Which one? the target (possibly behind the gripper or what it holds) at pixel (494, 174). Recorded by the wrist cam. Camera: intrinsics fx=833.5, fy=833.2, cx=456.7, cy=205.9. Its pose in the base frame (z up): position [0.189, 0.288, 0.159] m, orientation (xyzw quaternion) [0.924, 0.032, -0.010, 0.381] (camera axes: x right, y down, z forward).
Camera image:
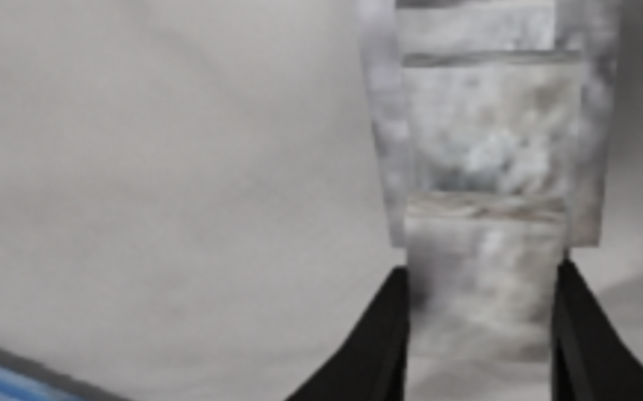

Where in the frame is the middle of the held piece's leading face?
(482, 267)

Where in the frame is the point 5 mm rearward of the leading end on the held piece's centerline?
(481, 283)

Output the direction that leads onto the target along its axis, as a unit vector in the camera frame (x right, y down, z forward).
[0.04, -0.70, 0.71]

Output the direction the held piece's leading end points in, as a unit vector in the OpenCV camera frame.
[0.04, -0.61, 0.79]

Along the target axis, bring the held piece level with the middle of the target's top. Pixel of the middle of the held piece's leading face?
(483, 233)

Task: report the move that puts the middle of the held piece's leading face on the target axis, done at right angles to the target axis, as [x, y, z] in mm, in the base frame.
[1.0, 17.6, 0.0]

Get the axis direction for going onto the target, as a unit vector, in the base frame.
[0.00, 0.00, -1.00]

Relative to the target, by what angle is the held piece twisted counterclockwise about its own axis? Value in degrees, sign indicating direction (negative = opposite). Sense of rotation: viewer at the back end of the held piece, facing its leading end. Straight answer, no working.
-4

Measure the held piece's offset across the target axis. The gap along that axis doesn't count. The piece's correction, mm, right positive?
2.1 mm

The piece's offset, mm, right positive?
-2.1 mm

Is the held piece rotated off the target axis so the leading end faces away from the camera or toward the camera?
Away

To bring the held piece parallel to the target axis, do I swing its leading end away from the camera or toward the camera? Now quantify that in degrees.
7° toward

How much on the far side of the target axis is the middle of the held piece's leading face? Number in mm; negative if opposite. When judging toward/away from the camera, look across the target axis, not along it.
+17.5

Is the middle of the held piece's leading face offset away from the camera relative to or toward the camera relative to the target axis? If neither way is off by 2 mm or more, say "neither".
Away

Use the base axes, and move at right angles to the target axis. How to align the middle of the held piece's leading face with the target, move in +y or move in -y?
+y

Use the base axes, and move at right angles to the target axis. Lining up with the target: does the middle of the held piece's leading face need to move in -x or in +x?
+x
